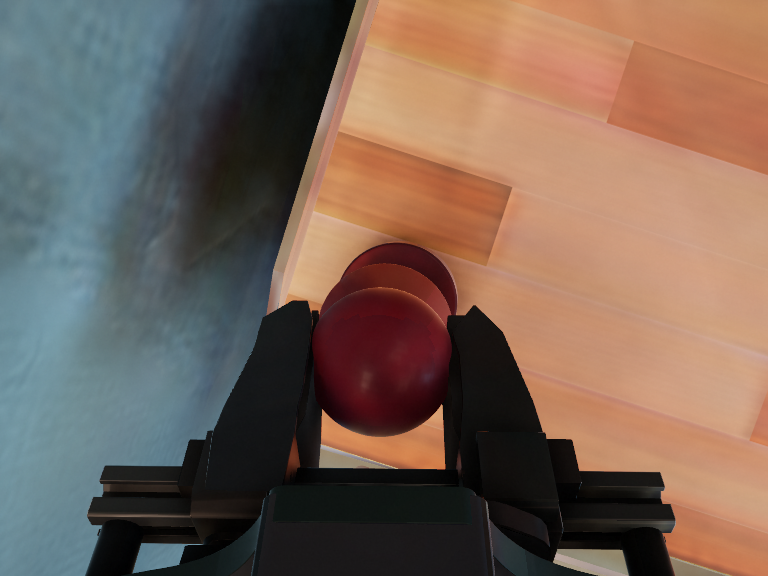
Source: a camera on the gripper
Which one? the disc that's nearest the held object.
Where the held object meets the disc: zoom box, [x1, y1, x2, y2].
[280, 190, 520, 430]
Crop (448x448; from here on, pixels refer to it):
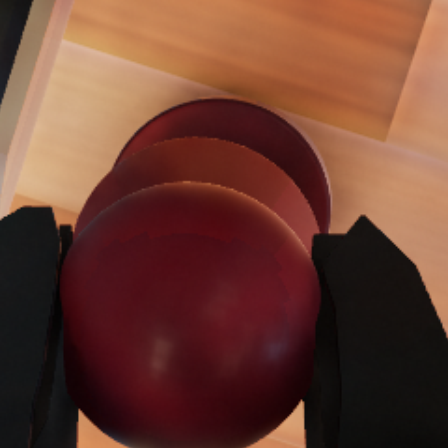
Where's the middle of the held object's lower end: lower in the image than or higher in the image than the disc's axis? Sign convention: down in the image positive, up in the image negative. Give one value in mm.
5.3
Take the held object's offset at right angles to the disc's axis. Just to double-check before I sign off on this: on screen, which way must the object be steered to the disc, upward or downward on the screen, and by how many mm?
Upward, 5.3 mm
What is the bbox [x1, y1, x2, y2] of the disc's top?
[103, 98, 331, 324]
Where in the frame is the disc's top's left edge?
[102, 212]
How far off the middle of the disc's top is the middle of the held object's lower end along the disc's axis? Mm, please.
Can't tell exactly when looking along the axis: about 12 to 35 mm. A side view would settle it.
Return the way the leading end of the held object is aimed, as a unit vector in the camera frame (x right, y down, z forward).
[0.02, -0.05, 1.00]
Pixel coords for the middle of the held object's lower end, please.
[196, 263]
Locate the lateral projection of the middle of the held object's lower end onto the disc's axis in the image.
[218, 229]
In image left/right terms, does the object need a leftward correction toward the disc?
No
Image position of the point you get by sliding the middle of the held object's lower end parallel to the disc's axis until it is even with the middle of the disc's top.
[198, 242]
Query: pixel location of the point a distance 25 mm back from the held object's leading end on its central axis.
[193, 284]
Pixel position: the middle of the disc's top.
[217, 212]
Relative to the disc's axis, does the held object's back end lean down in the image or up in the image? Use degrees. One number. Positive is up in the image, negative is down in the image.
1.1
